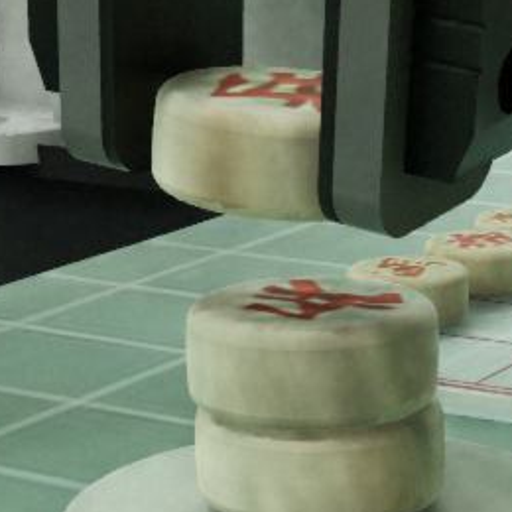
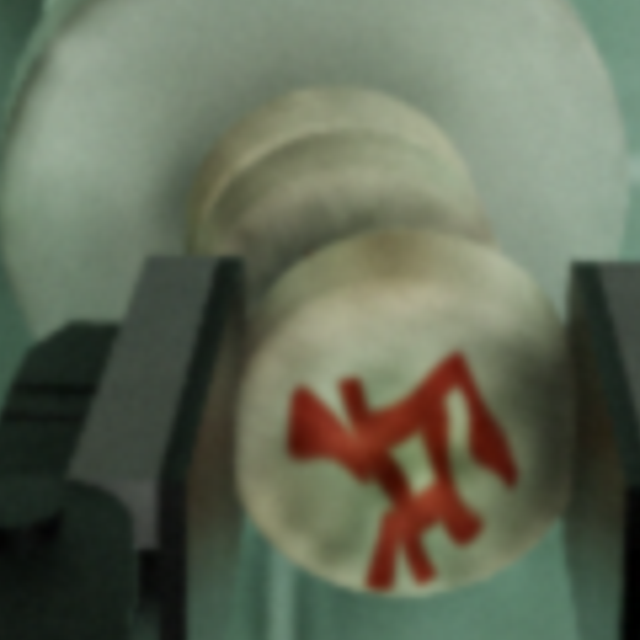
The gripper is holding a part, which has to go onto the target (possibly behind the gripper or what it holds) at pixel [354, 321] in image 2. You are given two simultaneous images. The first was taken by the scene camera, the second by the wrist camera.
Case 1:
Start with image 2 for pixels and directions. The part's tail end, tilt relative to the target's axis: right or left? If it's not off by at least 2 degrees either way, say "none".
left
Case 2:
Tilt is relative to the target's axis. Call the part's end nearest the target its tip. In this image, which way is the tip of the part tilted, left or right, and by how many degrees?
Right, 7 degrees
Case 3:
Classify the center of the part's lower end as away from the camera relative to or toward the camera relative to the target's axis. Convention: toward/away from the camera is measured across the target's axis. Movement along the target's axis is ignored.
toward
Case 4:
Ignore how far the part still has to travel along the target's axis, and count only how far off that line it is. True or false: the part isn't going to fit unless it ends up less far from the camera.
False
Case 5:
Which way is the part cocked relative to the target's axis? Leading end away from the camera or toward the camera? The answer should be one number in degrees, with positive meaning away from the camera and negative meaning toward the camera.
+1
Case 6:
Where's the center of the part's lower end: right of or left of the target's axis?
right
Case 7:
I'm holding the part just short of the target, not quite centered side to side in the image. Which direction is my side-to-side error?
Rightward.
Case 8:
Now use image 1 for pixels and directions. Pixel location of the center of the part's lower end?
[277, 190]
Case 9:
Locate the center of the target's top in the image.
[311, 301]
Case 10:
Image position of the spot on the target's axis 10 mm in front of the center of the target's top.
[309, 203]
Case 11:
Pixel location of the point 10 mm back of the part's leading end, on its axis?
[285, 91]
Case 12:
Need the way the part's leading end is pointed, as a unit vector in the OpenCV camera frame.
[-0.07, 0.94, 0.32]
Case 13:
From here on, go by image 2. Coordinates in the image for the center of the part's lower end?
[405, 375]
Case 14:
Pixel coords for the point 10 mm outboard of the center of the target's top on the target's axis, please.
[367, 387]
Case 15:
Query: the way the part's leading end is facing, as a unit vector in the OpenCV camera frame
[-0.03, -0.30, 0.95]
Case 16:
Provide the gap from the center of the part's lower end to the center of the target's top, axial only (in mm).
11.3
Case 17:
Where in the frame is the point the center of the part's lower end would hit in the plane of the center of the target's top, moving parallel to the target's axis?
[389, 301]
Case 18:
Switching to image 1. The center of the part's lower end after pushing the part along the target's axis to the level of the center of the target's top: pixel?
[280, 302]
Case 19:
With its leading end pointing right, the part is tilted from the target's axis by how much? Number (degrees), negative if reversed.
-6
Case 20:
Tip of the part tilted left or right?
Left
